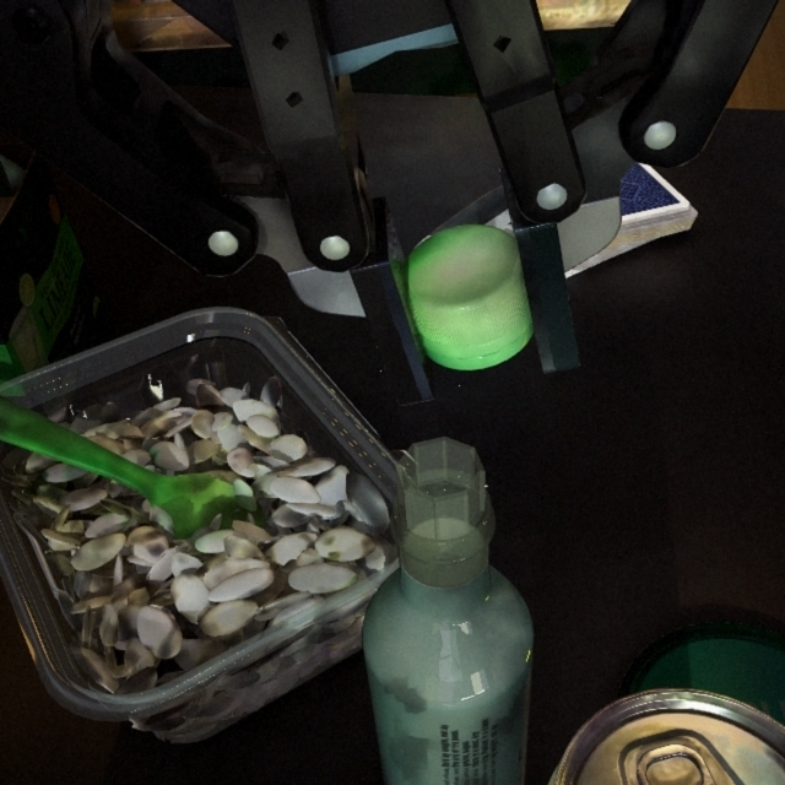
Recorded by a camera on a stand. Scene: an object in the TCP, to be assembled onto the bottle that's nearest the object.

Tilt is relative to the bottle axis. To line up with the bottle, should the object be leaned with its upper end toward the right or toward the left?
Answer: Its upper end should be leaned toward the right.
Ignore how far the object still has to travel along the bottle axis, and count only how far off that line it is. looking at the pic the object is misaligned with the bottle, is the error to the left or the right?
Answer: to the right
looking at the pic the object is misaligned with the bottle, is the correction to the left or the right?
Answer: to the left
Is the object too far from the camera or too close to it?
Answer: Too far from the camera, by 7 mm.
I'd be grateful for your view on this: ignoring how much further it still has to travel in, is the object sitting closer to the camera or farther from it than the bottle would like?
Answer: farther
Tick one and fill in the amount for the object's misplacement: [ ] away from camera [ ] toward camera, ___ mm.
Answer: Away from camera, 7 mm
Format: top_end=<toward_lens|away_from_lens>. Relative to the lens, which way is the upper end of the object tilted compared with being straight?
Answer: top_end=toward_lens
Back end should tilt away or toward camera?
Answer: away
